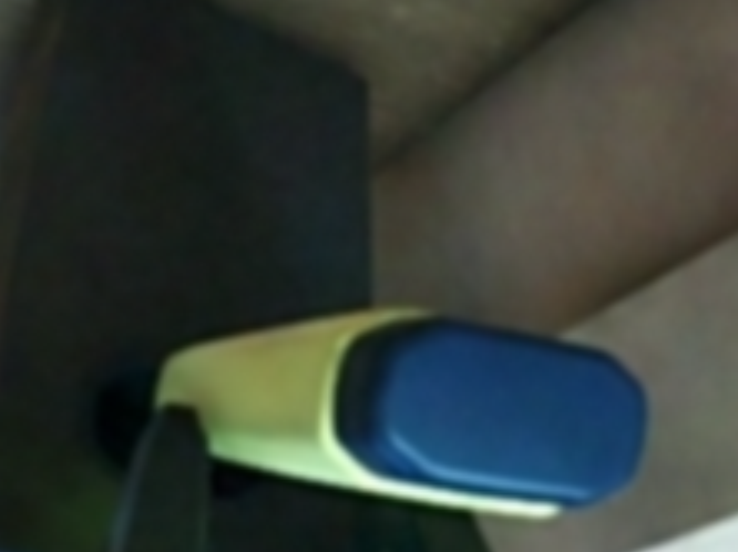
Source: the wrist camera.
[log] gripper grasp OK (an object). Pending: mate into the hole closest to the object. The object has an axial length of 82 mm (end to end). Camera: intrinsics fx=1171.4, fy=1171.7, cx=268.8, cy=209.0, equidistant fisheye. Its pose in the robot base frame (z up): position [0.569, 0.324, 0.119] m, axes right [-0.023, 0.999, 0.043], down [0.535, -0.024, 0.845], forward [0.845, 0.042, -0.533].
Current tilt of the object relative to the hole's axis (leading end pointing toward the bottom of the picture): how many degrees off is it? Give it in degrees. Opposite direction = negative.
-6.5

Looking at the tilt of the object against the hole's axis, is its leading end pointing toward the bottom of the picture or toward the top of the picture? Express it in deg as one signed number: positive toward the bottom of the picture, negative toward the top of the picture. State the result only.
-6.5

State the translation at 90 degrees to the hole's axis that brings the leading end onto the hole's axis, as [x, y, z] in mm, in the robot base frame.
[-1.9, -2.9, 0.9]

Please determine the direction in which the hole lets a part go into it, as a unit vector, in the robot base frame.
[0.84, -0.55, 0.00]

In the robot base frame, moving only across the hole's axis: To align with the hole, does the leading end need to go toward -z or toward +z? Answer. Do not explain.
+z

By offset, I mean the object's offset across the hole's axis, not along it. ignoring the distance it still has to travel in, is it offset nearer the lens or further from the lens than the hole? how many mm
further from the lens, 3.3 mm

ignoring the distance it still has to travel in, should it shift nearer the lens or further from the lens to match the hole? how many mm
nearer the lens, 3.3 mm

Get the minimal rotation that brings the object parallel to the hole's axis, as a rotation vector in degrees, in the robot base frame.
[-13, -20, -20]

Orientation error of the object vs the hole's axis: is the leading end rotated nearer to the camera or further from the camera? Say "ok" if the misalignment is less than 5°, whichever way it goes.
Further

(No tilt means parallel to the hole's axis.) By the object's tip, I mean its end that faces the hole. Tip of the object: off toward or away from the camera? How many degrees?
Away, 30.4°
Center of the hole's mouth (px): (182, 434)
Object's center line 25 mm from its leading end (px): (295, 408)
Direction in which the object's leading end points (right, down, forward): [-0.23, 0.15, 0.96]
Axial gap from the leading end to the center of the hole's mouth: 10.8 mm
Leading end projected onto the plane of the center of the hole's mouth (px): (204, 432)
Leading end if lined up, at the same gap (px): (225, 407)
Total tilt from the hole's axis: 31.0°
